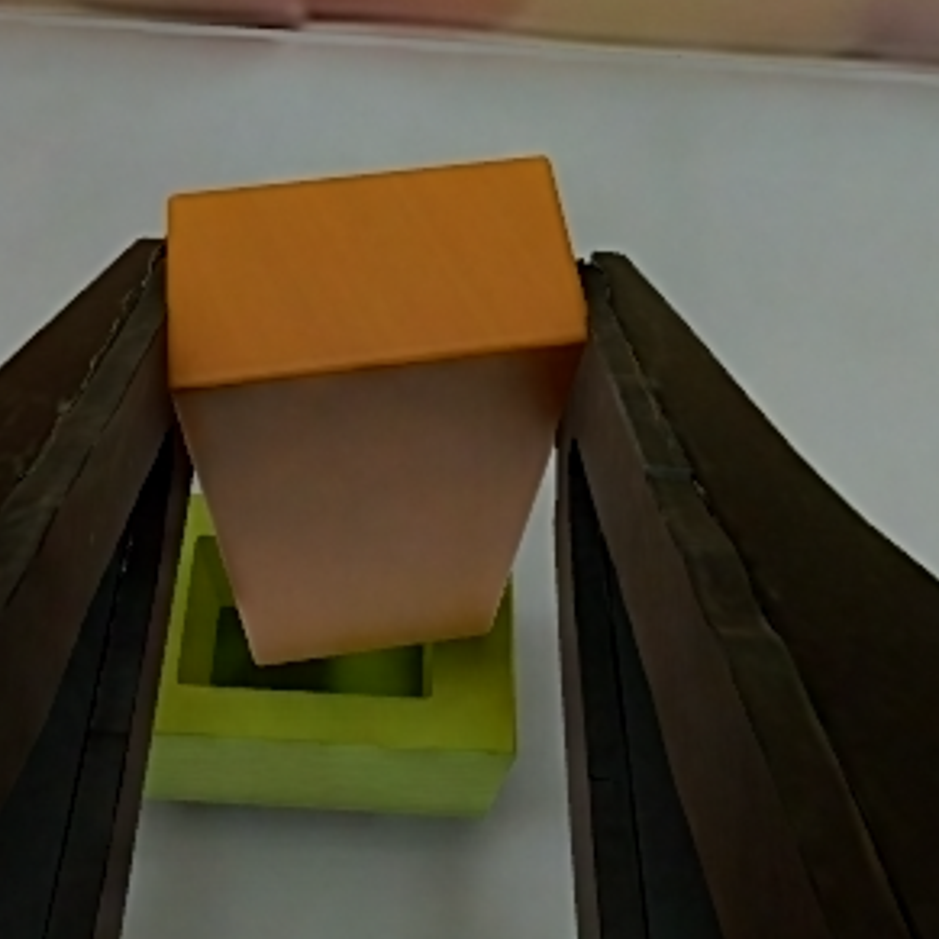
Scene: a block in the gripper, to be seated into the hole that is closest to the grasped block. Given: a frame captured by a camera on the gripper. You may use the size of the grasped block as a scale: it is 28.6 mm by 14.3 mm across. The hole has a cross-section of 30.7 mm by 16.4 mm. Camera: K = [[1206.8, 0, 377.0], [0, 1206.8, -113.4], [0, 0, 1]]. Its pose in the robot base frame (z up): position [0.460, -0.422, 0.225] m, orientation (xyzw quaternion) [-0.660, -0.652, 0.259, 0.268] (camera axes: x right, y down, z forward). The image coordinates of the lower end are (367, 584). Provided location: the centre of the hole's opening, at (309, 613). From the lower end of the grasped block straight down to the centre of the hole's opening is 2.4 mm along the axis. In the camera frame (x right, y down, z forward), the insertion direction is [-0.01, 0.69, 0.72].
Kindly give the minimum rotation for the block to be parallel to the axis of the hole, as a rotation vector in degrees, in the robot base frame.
[0, -1, 0]
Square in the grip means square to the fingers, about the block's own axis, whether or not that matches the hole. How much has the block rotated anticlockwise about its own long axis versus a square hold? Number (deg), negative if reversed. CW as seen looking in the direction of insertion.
10
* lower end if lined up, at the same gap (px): (308, 608)
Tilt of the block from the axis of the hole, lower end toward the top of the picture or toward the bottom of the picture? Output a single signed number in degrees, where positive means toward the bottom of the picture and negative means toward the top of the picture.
-1
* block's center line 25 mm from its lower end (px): (368, 526)
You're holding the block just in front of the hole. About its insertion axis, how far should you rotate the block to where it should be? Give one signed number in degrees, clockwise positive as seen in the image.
+10°
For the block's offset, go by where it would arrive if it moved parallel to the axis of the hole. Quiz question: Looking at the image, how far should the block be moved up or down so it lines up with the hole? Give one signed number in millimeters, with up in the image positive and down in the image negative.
-2.6 mm
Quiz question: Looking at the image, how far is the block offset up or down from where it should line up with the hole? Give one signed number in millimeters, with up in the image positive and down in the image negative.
+2.6 mm
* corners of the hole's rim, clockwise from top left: (195, 534), (434, 547), (432, 699), (175, 684)
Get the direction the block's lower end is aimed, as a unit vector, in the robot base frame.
[-0.02, 0.00, -1.00]
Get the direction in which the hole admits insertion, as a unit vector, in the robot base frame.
[0.00, 0.00, -1.00]
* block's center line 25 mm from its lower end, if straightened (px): (367, 521)
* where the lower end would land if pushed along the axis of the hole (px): (367, 589)
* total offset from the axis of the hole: 7.6 mm
